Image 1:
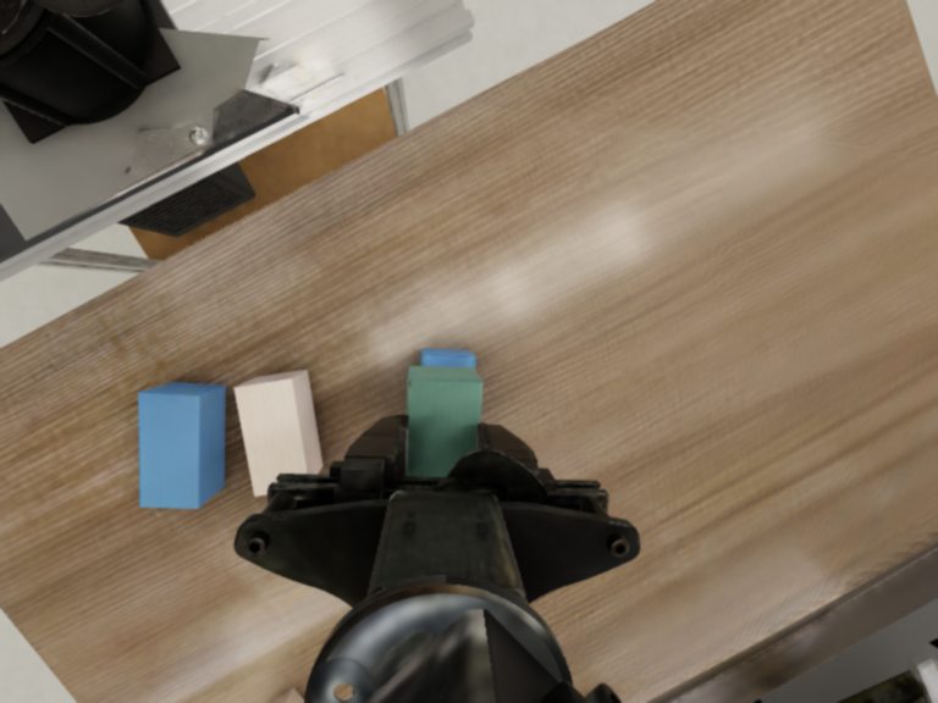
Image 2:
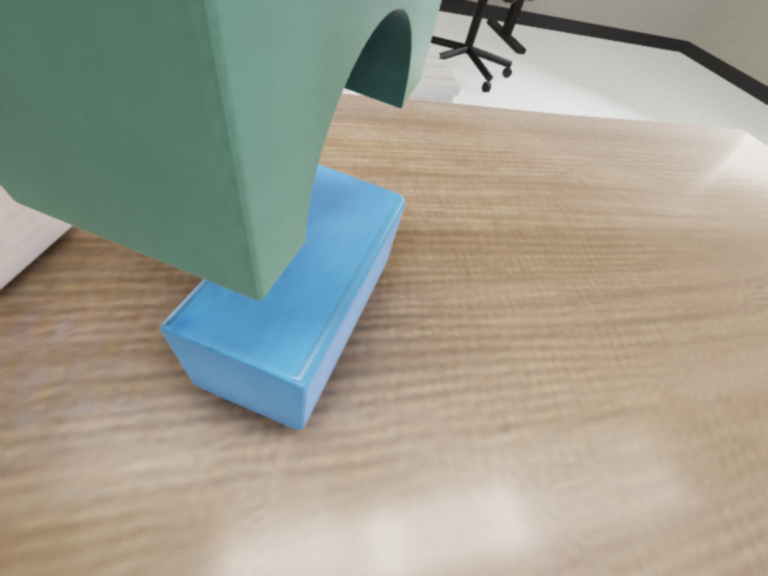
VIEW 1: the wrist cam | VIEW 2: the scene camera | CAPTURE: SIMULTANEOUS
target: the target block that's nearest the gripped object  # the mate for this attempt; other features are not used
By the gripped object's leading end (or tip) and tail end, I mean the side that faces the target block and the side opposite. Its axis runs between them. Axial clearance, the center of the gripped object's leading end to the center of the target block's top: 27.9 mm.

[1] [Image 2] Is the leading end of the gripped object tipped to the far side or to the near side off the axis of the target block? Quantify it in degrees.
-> far side, 2 degrees

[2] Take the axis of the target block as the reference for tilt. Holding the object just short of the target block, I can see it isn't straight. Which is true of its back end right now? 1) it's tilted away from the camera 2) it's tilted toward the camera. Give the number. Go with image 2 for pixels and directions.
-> 2
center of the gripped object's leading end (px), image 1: (438, 430)
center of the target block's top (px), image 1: (445, 410)
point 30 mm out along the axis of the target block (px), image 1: (447, 427)
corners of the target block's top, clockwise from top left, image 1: (421, 353), (476, 356), (469, 465), (416, 464)
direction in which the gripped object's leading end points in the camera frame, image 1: [-0.09, -0.16, 0.98]
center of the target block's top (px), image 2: (309, 245)
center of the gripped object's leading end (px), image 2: (281, 124)
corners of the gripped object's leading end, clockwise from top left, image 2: (15, 205), (291, 36), (420, 82), (261, 306)
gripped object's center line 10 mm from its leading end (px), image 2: (276, 55)
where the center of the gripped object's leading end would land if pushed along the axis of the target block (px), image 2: (288, 244)
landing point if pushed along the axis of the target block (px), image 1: (438, 414)

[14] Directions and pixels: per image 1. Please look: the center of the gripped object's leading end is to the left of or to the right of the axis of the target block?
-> left

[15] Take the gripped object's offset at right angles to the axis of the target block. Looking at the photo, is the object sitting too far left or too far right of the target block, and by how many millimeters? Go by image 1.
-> Too far left, 4.3 mm
